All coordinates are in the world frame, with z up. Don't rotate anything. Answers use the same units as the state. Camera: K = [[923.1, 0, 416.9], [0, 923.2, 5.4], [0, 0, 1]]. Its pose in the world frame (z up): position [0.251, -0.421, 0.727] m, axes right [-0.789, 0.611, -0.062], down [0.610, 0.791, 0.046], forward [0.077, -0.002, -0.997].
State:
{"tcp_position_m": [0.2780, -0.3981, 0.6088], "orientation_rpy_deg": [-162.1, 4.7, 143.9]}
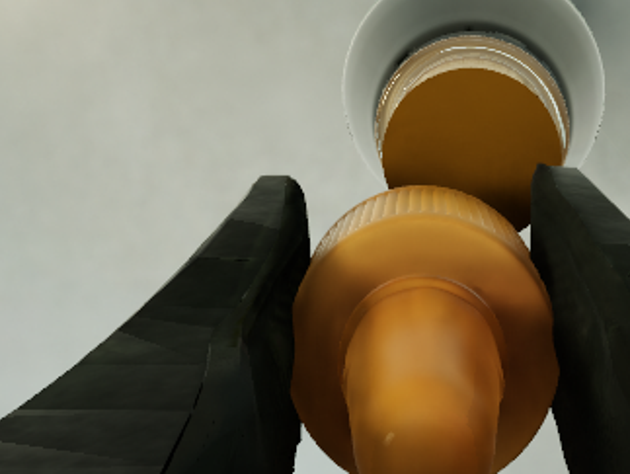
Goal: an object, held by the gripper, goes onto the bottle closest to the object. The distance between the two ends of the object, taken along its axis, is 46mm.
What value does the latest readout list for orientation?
[-162.1, 4.7, 143.9]

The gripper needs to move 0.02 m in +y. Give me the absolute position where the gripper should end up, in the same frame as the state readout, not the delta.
[0.2780, -0.3781, 0.6088]
